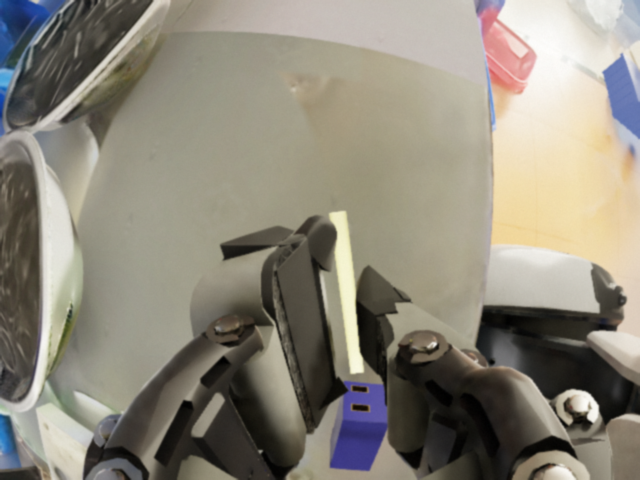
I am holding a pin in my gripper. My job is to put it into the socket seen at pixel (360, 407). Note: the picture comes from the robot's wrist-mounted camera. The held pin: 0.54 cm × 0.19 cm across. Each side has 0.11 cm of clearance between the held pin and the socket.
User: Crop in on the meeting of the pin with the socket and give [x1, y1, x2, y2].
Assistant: [270, 260, 430, 420]
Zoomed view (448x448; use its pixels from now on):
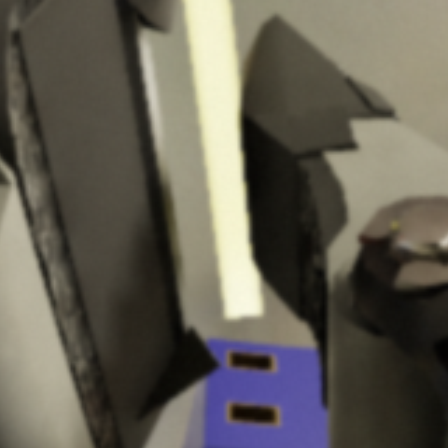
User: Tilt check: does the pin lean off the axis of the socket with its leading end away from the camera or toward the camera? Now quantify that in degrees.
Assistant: Away, 8°
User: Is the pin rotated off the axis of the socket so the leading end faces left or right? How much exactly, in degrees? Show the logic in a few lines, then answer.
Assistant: Leading end at [243, 312]
30 mm back along its center line: [224, 143]
If it were straight, that would be at [282, 134]
The difference has a component of 53.1 px left
At about 7.58 px/mm, that's 53.1 / 7.58 = 7.0 mm
Its tail end leans asin(7.0 / 30) = 13° that way, so its leading end points right
Final answer: Right, 13°
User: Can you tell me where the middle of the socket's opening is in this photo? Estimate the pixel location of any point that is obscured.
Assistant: [253, 414]
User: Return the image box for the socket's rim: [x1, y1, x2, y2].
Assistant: [230, 403, 276, 424]
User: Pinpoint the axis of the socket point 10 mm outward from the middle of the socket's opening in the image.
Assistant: [265, 370]
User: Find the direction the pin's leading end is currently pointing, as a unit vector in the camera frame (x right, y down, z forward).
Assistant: [0.15, 0.95, 0.28]
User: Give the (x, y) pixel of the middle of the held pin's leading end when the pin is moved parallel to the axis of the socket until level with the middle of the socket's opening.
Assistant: [219, 411]
